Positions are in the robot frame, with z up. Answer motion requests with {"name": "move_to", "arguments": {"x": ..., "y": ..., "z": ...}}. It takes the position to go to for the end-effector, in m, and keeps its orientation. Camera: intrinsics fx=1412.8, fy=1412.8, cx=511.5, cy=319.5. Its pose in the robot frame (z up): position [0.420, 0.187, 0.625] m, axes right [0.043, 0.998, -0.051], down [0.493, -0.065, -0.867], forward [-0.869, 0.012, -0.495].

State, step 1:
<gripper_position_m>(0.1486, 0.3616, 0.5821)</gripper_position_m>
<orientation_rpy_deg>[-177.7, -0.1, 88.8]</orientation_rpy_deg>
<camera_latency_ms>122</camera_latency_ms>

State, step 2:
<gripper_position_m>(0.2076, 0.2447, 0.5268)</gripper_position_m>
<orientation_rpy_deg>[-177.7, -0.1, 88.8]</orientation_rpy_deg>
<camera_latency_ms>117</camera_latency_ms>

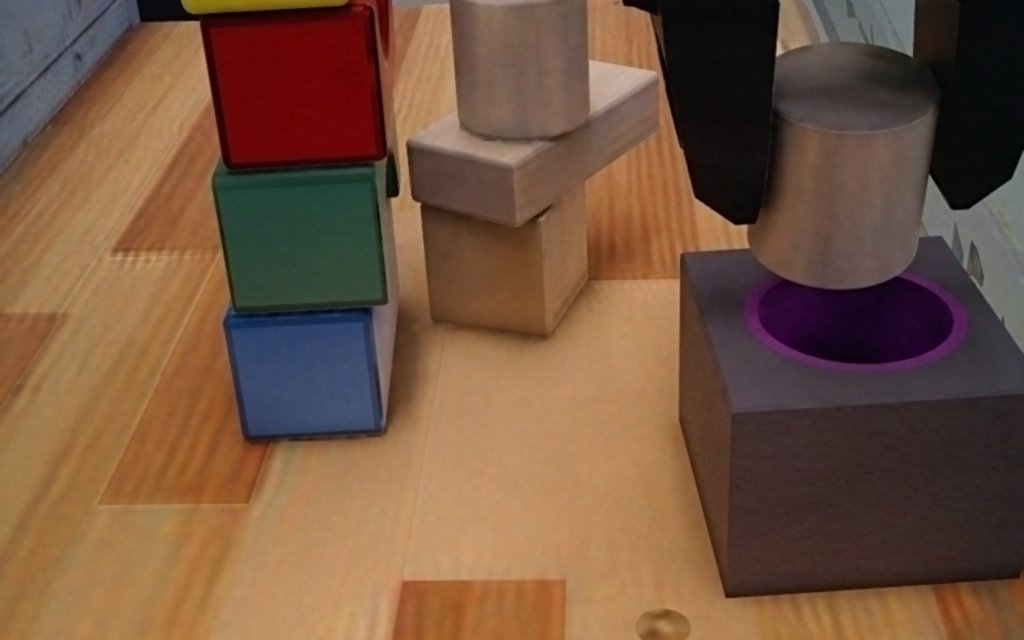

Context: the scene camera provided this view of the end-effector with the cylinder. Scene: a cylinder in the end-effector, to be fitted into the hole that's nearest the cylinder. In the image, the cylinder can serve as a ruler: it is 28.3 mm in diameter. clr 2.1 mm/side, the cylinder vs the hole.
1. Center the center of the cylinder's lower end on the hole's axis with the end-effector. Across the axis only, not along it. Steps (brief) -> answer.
Now at (0.2076, 0.2447, 0.5268)
Move by (0.0068, 0.0030, 0.0000)
x: 0.2076 + 0.0068 = 0.2144
y: 0.2447 + 0.0030 = 0.2477
z: 0.5268 + 0.0000 = 0.5268
So: {"name": "move_to", "arguments": {"x": 0.2144, "y": 0.2477, "z": 0.5268}}
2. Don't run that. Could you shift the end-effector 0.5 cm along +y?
{"name": "move_to", "arguments": {"x": 0.2076, "y": 0.2497, "z": 0.5268}}
